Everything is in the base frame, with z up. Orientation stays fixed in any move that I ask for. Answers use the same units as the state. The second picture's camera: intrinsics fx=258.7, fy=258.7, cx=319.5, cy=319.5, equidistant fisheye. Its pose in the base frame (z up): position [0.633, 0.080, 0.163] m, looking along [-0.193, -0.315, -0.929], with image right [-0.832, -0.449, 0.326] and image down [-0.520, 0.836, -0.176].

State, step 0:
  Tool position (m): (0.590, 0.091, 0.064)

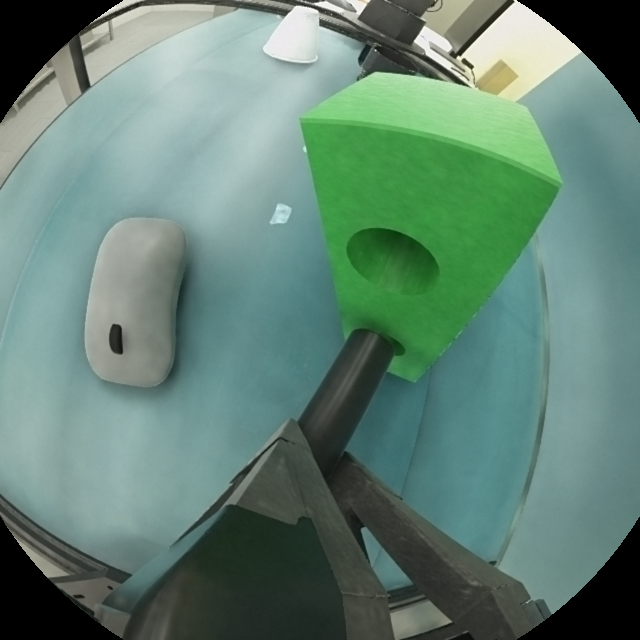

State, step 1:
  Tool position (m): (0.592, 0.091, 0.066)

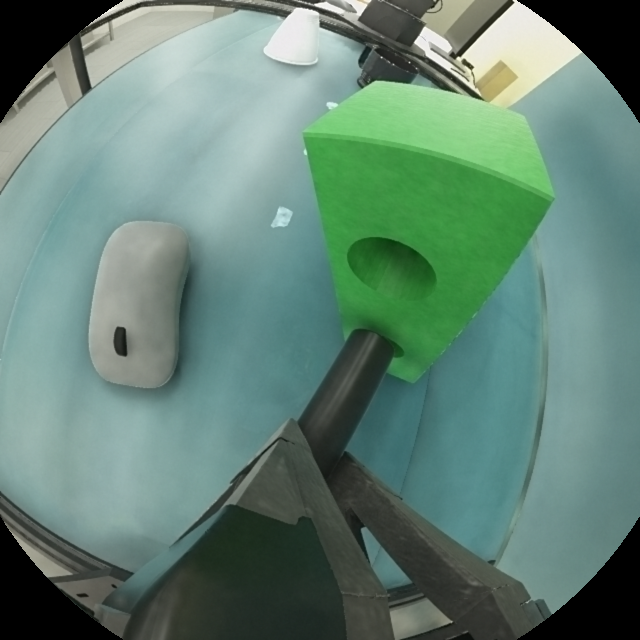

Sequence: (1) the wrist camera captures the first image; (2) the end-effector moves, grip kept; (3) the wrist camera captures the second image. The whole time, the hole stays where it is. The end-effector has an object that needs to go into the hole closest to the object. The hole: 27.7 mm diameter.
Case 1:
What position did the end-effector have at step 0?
(0.590, 0.091, 0.064)
